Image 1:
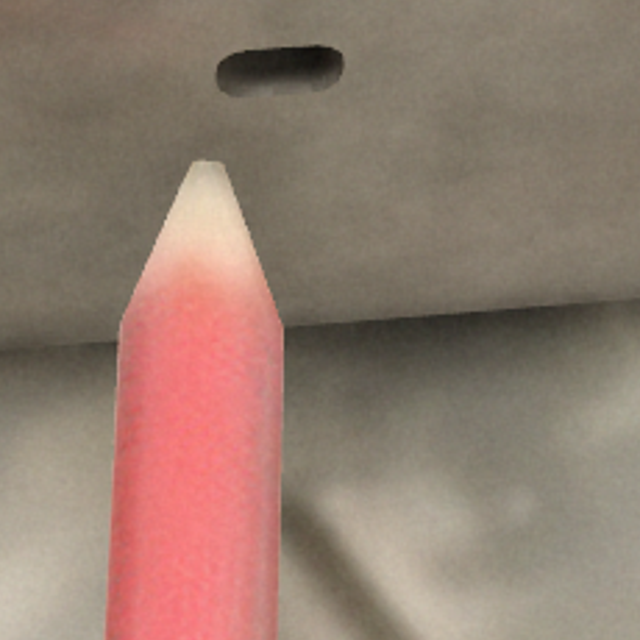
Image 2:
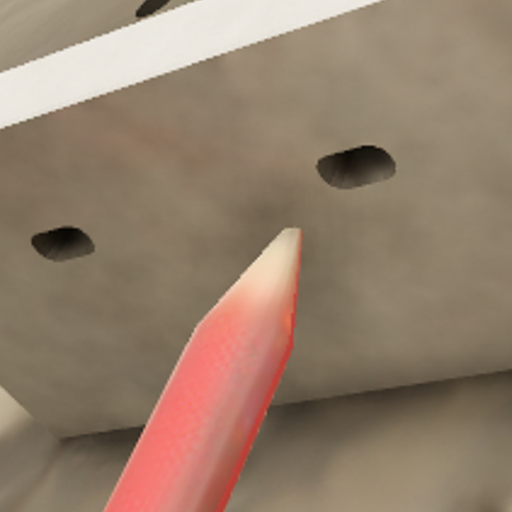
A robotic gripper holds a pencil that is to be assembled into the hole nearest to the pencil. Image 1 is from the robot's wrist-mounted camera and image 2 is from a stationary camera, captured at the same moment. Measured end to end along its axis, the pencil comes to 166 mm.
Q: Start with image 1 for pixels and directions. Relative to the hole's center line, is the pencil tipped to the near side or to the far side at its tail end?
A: far side

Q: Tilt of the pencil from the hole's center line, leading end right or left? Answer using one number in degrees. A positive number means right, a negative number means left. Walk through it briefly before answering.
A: Leading end at [207, 165]
30 mm back along its center line: [196, 509]
If it were straight, that would be at [248, 501]
The difference has a component of 53.1 px left
At about 13.28 px/mm, that's 53.1 / 13.28 = 4.0 mm
Its tail end leans asin(4.0 / 30) = 8° that way, so its leading end points right
Answer: 8
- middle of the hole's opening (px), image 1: [279, 72]
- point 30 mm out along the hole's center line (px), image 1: [325, 392]
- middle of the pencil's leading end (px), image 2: [293, 231]
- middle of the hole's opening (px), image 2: [356, 167]
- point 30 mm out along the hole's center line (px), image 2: [281, 376]
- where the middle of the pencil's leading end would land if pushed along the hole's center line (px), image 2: [312, 181]
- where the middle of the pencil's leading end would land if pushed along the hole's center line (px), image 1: [197, 80]

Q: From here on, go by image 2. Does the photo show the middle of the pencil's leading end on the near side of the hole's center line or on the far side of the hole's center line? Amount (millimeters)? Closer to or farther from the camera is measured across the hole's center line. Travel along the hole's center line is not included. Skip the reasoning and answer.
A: far side, 5.2 mm
